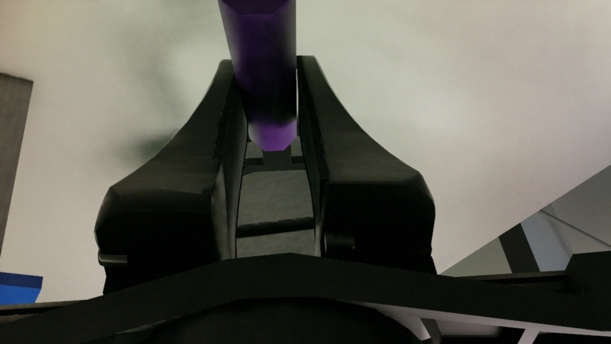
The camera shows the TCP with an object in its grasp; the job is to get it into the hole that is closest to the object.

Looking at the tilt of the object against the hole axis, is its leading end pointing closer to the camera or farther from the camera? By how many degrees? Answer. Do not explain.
farther, 5°
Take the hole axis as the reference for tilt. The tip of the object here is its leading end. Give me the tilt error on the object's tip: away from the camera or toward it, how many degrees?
Away from the camera, 5°
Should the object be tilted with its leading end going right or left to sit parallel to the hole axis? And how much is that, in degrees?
left, 1°
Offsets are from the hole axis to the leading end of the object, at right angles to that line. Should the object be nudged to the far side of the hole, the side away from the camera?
No
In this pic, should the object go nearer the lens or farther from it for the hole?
Nearer
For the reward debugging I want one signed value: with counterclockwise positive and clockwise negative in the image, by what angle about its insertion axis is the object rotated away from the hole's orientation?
-5°
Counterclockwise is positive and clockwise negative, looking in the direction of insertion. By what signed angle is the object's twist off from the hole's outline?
-5°
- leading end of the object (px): [282, 201]
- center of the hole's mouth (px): [285, 225]
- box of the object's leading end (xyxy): [220, 194, 344, 207]
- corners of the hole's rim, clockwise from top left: [219, 227], [348, 211], [351, 224], [220, 240]
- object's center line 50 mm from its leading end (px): [279, 176]
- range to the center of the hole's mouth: 32.7 cm
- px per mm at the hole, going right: 1.8
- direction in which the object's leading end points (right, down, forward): [-0.01, 0.28, 0.96]
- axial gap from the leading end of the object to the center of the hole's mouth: 5 mm
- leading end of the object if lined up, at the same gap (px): [285, 223]
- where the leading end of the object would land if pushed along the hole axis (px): [282, 204]
